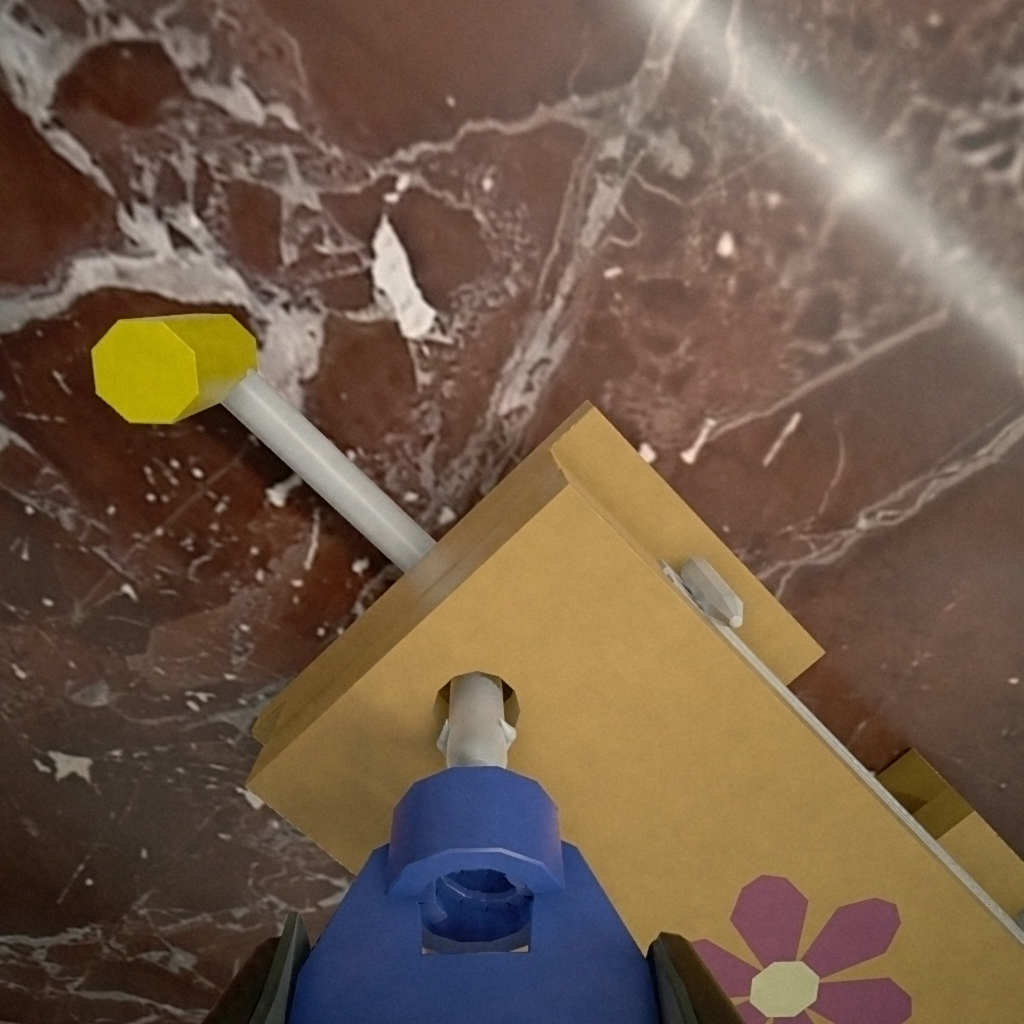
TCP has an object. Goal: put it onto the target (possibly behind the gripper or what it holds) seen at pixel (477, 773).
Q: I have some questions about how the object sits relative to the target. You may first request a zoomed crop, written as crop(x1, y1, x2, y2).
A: crop(280, 604, 700, 1024)
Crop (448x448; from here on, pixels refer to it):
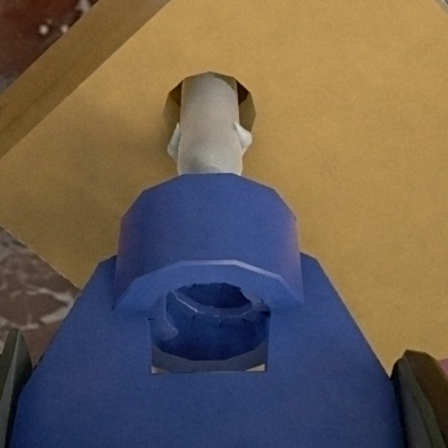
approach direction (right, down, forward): [-0.05, -0.26, 0.96]
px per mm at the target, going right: 7.2
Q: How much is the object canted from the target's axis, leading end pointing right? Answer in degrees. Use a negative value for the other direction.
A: 0
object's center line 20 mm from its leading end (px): (208, 393)
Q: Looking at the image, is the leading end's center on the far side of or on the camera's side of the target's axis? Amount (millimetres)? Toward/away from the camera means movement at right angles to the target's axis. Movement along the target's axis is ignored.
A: camera's side, 3 mm
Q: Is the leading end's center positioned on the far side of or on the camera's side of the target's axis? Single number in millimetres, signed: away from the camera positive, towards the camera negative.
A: -3
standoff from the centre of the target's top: 14 mm
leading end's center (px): (208, 229)
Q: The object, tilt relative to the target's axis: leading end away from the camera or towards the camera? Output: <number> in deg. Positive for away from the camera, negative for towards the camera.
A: -16
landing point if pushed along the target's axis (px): (208, 164)
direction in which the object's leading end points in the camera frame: [-0.03, -0.52, 0.85]
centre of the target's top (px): (210, 181)
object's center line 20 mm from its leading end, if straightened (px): (209, 354)
